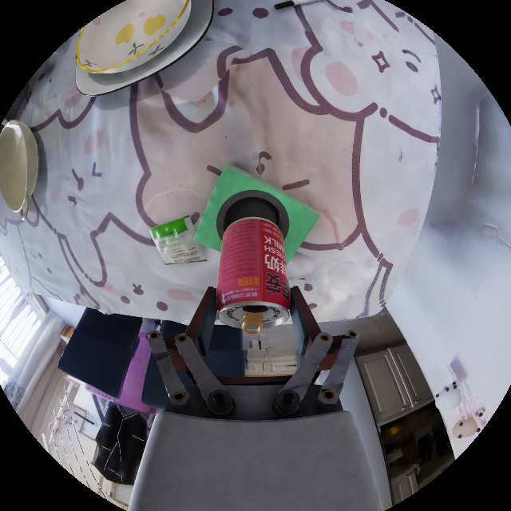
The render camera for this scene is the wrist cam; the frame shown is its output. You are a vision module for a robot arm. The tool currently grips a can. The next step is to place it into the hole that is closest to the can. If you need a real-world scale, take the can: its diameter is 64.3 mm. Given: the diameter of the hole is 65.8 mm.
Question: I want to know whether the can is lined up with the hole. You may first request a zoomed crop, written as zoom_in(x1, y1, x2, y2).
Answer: zoom_in(120, 140, 330, 350)
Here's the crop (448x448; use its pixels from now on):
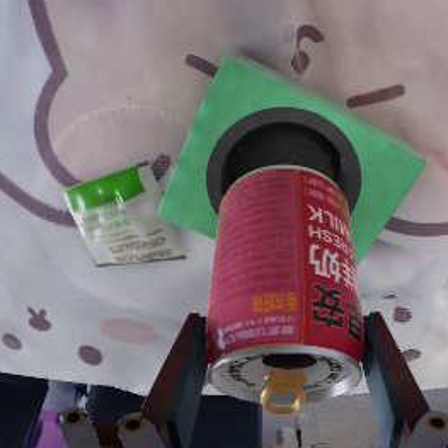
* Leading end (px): [284, 211]
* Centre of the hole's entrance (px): [283, 183]
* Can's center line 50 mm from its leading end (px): [284, 296]
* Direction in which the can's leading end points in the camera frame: [-0.01, -0.78, 0.62]
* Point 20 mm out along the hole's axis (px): [283, 199]
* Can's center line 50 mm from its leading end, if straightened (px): [284, 267]
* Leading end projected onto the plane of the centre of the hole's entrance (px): [283, 201]

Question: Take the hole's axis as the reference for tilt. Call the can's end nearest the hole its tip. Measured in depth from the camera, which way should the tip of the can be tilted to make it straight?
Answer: Away from the camera

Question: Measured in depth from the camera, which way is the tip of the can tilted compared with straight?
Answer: Toward the camera

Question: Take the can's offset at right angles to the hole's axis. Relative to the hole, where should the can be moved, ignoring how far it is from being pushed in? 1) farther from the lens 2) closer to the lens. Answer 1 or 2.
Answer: 2

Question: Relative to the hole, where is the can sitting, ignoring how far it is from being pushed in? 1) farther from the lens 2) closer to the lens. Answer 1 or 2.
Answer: 1

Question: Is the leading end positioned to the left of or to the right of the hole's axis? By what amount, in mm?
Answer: 0.0 mm
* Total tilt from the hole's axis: 20°
